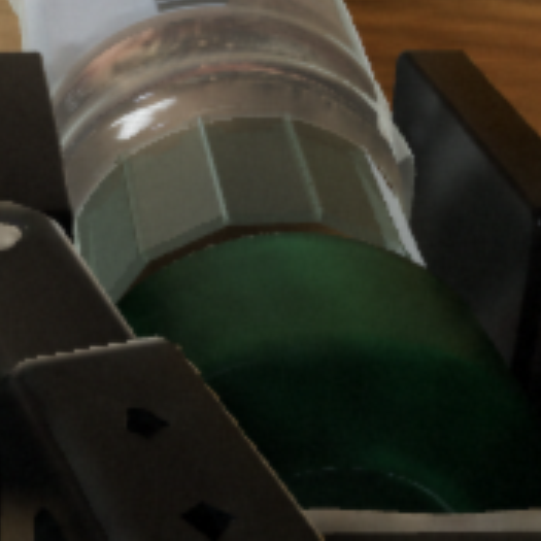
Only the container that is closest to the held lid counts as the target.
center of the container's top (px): (262, 344)

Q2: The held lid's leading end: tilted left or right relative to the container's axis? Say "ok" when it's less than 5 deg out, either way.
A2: ok

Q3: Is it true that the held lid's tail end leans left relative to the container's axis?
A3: no
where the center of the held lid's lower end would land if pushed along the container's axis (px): (256, 332)
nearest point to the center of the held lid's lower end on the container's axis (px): (285, 431)
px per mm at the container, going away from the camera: 7.4
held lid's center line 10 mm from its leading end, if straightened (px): (305, 512)
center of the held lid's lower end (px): (279, 418)

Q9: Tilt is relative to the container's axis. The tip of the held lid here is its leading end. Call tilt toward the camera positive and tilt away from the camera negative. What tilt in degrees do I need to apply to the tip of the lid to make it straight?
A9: +9°

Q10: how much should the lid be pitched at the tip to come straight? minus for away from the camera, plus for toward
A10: +9°
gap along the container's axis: 10.5 mm

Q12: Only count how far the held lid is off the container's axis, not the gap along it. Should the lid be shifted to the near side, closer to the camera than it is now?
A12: No
